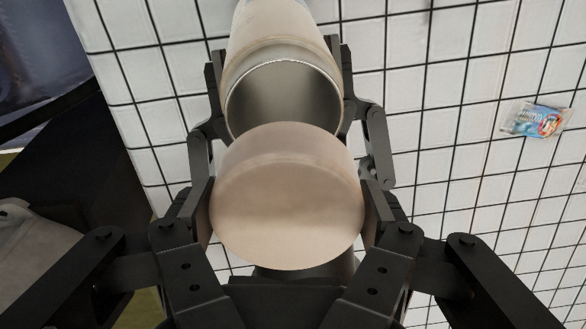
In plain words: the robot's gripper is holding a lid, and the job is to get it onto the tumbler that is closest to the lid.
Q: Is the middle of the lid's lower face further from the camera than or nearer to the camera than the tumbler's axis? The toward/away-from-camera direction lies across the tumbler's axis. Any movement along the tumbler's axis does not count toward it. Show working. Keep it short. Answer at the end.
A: Leading end at x=287, y=181, tumbler at x=284, y=116
Gap along the axis ≈ 18.9 mm
Pushed straight on, it lands at x=285, y=159
Its miss has a component of 41.9 px further from the camera
Scale that way ≈ 1.78 px/mm
Offset = 41.9 / 1.78 = 23.5 mm
Answer: Further
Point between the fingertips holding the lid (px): x=287, y=197
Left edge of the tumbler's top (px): x=224, y=124
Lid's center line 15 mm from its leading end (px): x=287, y=203
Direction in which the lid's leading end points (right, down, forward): [0.01, -0.57, 0.82]
